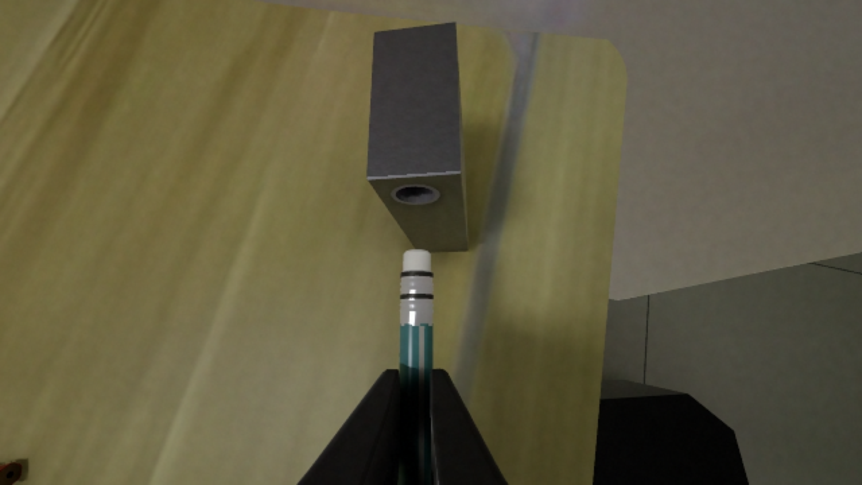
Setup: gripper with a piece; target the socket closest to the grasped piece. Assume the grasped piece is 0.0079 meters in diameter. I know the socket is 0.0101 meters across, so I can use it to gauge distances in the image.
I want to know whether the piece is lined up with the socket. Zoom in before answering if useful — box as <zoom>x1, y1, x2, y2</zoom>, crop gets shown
<zoom>320, 150, 550, 380</zoom>
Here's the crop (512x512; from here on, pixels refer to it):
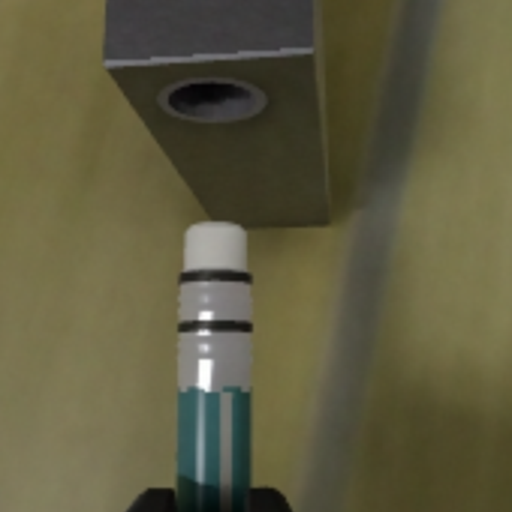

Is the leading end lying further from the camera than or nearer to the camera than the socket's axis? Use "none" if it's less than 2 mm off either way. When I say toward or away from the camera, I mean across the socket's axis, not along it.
none

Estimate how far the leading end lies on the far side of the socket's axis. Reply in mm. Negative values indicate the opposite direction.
+0.1

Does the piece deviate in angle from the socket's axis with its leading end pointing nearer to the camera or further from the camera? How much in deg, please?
3 deg nearer

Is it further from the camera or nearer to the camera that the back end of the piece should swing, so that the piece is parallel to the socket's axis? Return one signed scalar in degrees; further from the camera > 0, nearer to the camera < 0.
-3

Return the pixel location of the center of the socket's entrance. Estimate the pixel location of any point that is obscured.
(212, 101)

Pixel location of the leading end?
(215, 227)

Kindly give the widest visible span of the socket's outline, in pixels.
88

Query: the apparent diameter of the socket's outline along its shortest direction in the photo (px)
36

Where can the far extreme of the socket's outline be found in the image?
(212, 118)

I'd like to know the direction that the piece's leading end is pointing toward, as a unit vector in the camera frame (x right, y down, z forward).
[0.00, -0.97, 0.23]

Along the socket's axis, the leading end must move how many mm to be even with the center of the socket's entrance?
14.9 mm

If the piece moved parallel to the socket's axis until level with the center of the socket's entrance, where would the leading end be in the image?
(216, 102)
